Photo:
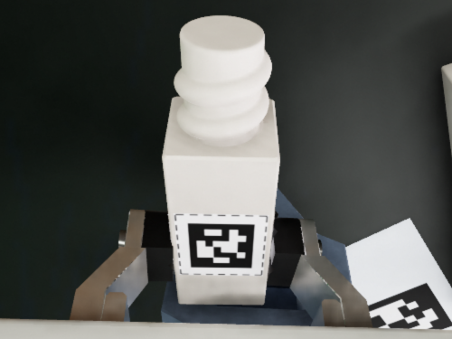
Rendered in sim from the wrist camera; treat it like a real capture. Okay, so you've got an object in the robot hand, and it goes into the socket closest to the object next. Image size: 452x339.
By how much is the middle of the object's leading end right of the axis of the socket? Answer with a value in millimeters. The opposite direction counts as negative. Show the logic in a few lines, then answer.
Leading end at (222, 272), socket at (260, 274)
Gap along the axis ≈ 3.0 mm
Pushed straight in, it lands at (222, 278)
Its miss has a component of 37.9 px left
Scale that way ≈ 2.66 px/mm
Offset = 37.9 / 2.66 = 14.2 mm
Final answer: -14.2
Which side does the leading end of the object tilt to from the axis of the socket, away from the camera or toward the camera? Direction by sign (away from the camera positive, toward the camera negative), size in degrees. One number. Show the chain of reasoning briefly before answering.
Leading end at (222, 272)
50 mm back along its center line: (222, 162)
If it were straight, that would be at (222, 153)
The difference has a component of 7.9 px toward the camera
At about 1.81 px/mm, that's 7.9 / 1.81 = 4.4 mm
Its back end leans asin(4.4 / 50) = 5° that way, so its leading end points away from the camera
Final answer: 5
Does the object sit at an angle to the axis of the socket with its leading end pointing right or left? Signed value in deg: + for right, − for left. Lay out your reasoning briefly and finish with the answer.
Leading end at (222, 272)
50 mm back along its center line: (222, 162)
If it were straight, that would be at (222, 153)
The difference has a component of 0.6 px right
At about 3.39 px/mm, that's 0.6 / 3.39 = 0.2 mm
Its back end leans asin(0.2 / 50) = 0° that way
Final answer: 0
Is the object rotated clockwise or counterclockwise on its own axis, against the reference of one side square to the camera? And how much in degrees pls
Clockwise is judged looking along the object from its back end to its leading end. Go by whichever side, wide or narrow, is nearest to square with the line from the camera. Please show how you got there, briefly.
Across its leading end, its midline runs from (181, 272) to (262, 273)
Square to the camera, that would run from (181, 272) to (262, 272)
So it's rolled about 1° clockwise
Final answer: Clockwise, 1°
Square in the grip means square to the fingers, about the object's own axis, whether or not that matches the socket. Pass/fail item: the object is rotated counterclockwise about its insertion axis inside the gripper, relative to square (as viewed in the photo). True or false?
False
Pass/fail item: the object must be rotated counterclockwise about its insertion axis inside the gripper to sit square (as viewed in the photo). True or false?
True
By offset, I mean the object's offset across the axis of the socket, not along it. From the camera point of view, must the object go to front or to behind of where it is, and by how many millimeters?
To behind, 3.1 mm
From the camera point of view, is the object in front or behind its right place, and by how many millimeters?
In front, 3.1 mm
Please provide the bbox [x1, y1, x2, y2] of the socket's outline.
[211, 242, 307, 310]
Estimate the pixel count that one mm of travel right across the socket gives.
2.6
